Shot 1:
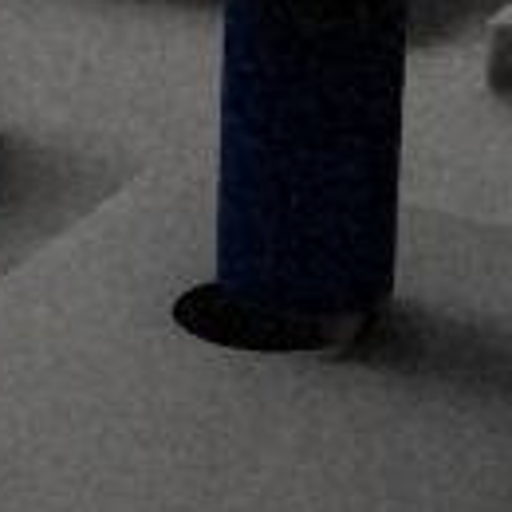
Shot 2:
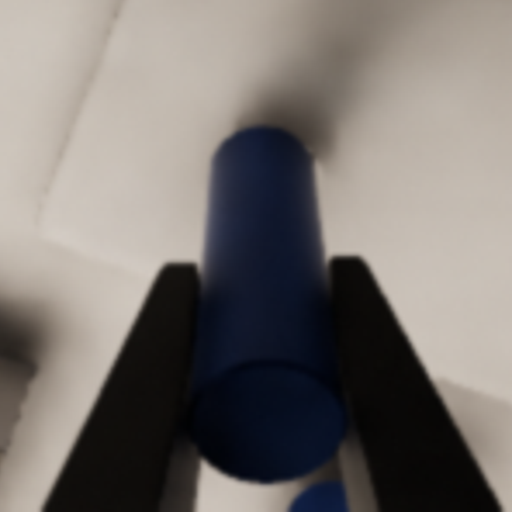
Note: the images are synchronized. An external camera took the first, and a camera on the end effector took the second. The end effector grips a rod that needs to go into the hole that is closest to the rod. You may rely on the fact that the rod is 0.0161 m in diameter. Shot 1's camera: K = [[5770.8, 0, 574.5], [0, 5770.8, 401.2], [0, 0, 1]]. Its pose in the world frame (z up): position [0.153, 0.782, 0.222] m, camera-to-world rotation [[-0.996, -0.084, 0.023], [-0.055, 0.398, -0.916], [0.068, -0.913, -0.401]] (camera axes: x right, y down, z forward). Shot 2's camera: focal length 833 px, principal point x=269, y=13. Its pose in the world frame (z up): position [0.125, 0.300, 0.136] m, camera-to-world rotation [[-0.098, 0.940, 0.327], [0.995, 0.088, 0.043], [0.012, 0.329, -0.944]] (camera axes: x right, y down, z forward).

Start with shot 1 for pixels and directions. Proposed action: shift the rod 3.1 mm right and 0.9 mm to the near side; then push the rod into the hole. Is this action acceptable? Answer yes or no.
No. That move goes the wrong way. Shift the rod 3.1 mm left and 0.9 mm to the near side. Then push it straight in.
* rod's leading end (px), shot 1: x=304, y=283
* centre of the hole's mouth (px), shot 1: x=267, y=313
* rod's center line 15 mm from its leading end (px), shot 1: x=311, y=127
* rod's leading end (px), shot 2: x=261, y=170
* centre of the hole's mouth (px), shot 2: x=266, y=179
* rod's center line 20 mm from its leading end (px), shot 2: x=263, y=249
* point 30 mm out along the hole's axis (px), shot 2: x=268, y=304
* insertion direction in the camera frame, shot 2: [-0.01, -0.33, 0.94]
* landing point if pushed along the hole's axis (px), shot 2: x=261, y=162
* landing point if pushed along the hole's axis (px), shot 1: x=303, y=311
